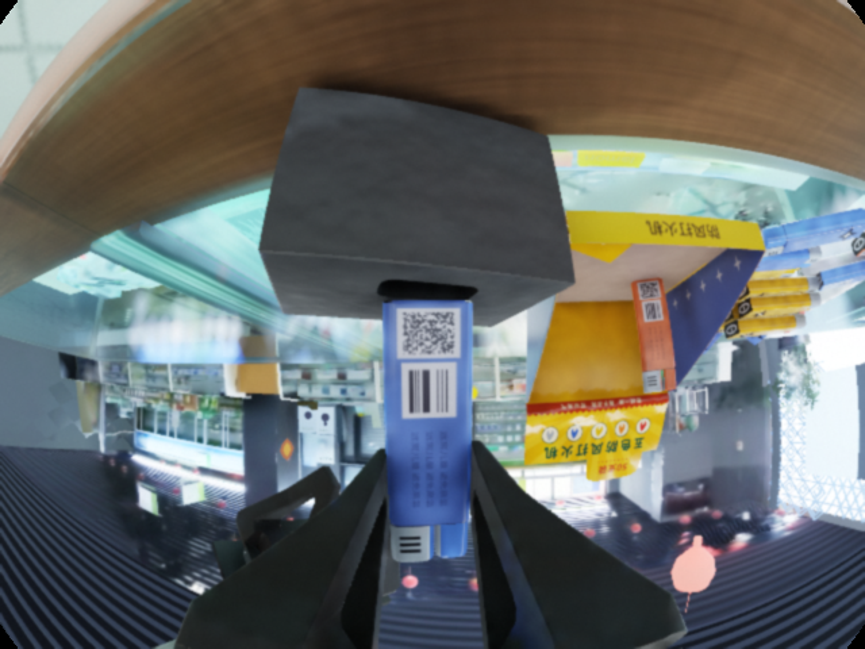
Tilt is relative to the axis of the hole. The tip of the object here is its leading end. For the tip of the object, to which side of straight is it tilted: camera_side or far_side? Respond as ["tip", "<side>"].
["tip", "camera_side"]
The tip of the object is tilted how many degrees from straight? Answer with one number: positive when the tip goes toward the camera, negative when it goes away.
+15°
